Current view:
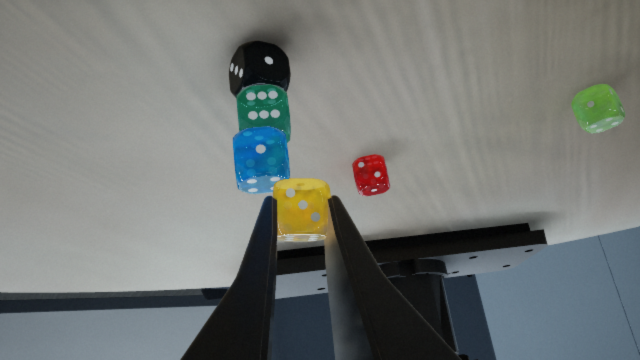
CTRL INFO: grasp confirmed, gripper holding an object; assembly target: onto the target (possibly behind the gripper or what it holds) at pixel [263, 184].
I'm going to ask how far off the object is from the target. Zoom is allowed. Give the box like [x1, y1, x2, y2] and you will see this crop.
[210, 100, 420, 310]
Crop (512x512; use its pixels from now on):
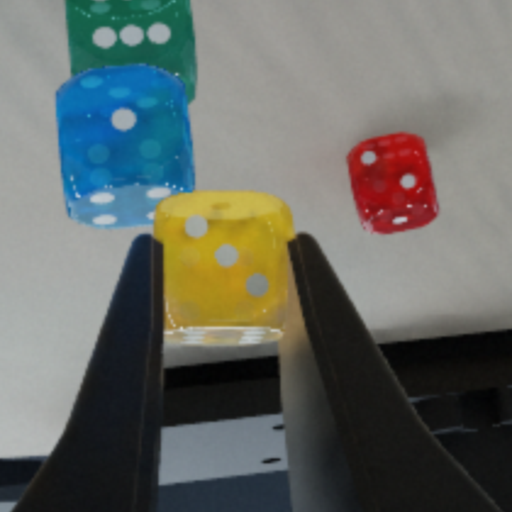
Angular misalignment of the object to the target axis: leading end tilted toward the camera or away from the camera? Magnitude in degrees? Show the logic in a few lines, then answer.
Leading end at (220, 205)
10 mm back along its center line: (222, 298)
If it were straight, that would be at (232, 294)
The difference has a component of 4.5 px away from the camera
At about 3.18 px/mm, that's 4.5 / 3.18 = 1.4 mm
Its tail end leans asin(1.4 / 10) = 8° that way, so its leading end points toward the camera
So: 8 deg toward
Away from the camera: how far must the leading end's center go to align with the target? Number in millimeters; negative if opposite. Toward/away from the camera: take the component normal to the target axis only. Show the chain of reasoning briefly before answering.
Leading end at (220, 205), target at (131, 207)
Gap along the axis ≈ 2.3 mm
Pushed straight on, it lands at (218, 184)
Its miss has a component of 11.6 px toward the camera
Scale that way ≈ 3.72 px/mm
Offset = 11.6 / 3.72 = 3.1 mm
So: 3.1
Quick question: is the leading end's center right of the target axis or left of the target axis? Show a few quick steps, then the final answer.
Leading end at (220, 205), target at (131, 207)
Gap along the axis ≈ 2.3 mm
Pushed straight on, it lands at (218, 184)
Its miss has a component of 88.5 px right
Scale that way ≈ 9.4 px/mm
Offset = 88.5 / 9.4 = 9.4 mm
So: right
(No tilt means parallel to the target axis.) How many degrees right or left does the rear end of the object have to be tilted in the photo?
6° right.
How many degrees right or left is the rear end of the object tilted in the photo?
6° left.
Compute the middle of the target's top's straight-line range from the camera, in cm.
14.6 cm
